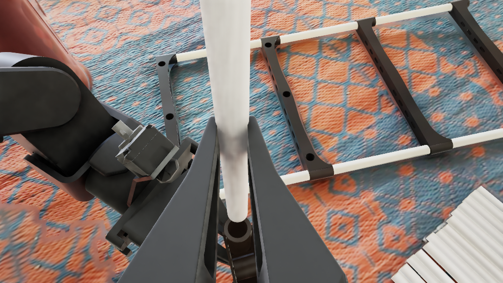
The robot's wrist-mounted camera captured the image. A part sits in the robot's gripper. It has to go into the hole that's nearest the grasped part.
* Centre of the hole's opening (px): [237, 228]
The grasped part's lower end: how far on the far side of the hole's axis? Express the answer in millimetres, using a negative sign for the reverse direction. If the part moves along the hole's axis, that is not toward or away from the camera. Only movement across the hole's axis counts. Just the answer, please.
6.3
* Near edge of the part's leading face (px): [238, 222]
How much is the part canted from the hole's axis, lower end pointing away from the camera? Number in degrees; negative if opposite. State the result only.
1
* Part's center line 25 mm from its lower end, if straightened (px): [236, 197]
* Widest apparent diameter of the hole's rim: 20 px
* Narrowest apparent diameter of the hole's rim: 19 px
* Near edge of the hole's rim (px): [238, 238]
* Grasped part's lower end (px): [237, 212]
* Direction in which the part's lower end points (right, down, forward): [-0.01, 0.52, 0.85]
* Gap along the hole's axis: 13.1 mm
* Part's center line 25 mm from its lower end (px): [236, 198]
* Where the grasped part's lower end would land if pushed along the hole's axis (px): [238, 219]
